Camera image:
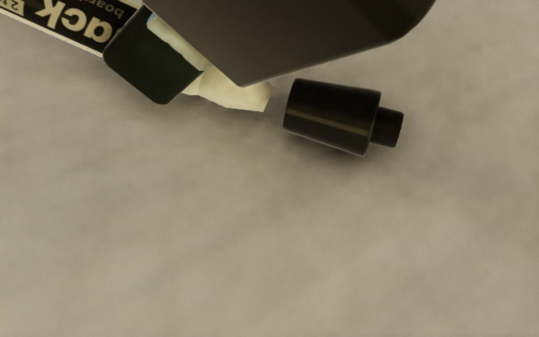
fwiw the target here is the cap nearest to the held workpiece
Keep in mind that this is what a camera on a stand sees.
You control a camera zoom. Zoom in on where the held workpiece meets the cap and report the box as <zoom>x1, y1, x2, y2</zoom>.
<zoom>170, 30, 310, 170</zoom>
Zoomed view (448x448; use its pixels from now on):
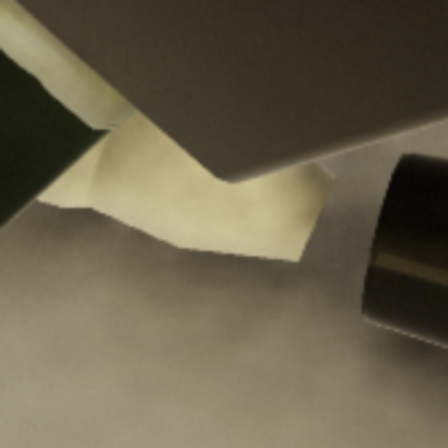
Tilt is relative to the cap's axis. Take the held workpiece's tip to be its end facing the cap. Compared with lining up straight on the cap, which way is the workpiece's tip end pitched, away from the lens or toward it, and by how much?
Away from the lens, 9°
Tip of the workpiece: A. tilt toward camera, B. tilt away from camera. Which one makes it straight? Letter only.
A
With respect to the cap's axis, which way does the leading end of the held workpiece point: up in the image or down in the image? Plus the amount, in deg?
down, 11°
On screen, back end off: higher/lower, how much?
Higher, 11°
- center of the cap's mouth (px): [388, 236]
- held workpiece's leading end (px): [316, 219]
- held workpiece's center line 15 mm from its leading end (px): [160, 148]
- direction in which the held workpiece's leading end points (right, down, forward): [0.91, 0.41, 0.05]
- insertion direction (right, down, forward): [0.96, 0.25, -0.13]
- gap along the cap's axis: 6.8 mm
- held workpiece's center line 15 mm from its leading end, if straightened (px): [154, 179]
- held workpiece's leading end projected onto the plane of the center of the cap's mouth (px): [391, 238]
